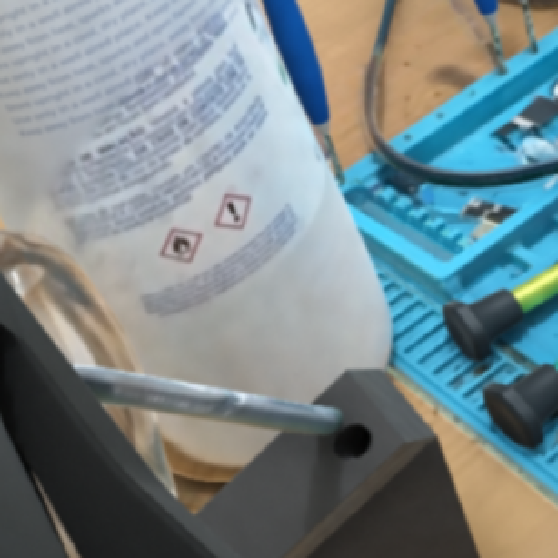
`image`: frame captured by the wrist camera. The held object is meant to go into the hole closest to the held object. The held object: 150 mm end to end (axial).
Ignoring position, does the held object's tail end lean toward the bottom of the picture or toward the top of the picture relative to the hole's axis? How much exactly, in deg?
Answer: 5 deg up
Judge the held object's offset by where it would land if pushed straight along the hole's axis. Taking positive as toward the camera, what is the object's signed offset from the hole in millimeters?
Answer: -3 mm
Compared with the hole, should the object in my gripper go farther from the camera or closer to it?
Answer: It should go closer to the camera.
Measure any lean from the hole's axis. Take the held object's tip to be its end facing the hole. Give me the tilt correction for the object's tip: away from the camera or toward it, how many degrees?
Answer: Toward the camera, 2°
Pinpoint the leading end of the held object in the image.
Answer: (332, 422)
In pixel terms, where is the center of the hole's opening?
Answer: (352, 442)
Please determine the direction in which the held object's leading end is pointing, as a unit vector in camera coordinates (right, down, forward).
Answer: [0.40, 0.31, 0.86]
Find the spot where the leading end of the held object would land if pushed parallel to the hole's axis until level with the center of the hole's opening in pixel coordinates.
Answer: (333, 422)
